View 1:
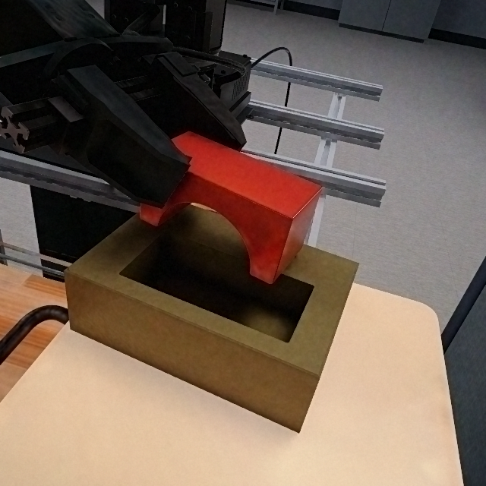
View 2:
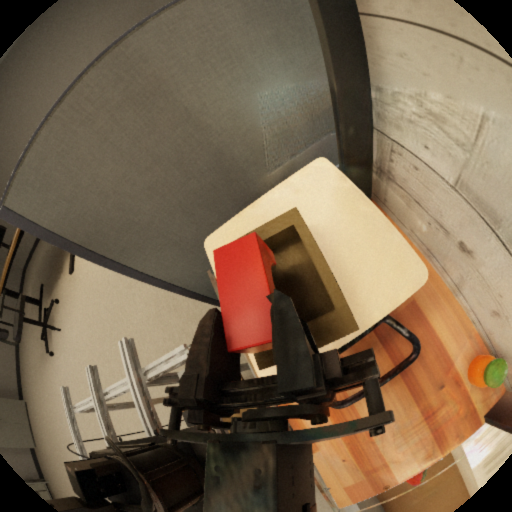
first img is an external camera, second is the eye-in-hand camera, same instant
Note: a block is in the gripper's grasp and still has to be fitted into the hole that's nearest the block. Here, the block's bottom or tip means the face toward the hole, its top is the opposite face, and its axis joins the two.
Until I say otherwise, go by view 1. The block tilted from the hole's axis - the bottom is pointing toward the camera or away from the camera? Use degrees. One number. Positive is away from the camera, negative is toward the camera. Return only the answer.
1
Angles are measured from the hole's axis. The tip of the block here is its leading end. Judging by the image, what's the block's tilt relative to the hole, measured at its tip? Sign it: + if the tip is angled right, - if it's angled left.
-2°
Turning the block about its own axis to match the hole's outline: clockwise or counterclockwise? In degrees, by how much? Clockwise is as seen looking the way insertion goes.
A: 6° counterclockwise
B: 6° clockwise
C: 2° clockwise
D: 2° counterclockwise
A
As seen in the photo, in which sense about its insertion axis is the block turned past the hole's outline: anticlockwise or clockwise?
clockwise
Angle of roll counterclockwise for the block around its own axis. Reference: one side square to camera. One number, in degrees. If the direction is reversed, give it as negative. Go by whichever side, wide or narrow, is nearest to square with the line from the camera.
-25
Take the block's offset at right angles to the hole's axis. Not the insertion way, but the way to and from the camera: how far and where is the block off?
23.7 mm too far from the camera
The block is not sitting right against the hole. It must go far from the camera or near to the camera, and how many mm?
Near to the camera, by 23.7 mm.
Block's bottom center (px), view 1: (221, 234)
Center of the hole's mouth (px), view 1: (219, 280)
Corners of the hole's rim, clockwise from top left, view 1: (117, 274), (165, 230), (314, 285), (288, 343)
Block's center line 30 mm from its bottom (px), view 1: (233, 168)
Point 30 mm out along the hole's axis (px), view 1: (229, 210)
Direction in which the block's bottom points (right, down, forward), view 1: [-0.18, 0.79, 0.59]
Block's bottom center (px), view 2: (263, 301)
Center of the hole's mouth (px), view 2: (290, 274)
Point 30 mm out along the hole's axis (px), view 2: (275, 258)
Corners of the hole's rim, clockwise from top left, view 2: (253, 245), (293, 224), (335, 309), (286, 331)
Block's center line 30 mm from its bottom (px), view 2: (241, 289)
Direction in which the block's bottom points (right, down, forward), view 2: [0.41, 0.39, 0.83]
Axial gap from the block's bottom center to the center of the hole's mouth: 3.9 mm
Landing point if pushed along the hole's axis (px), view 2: (266, 302)
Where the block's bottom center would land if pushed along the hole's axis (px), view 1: (220, 242)
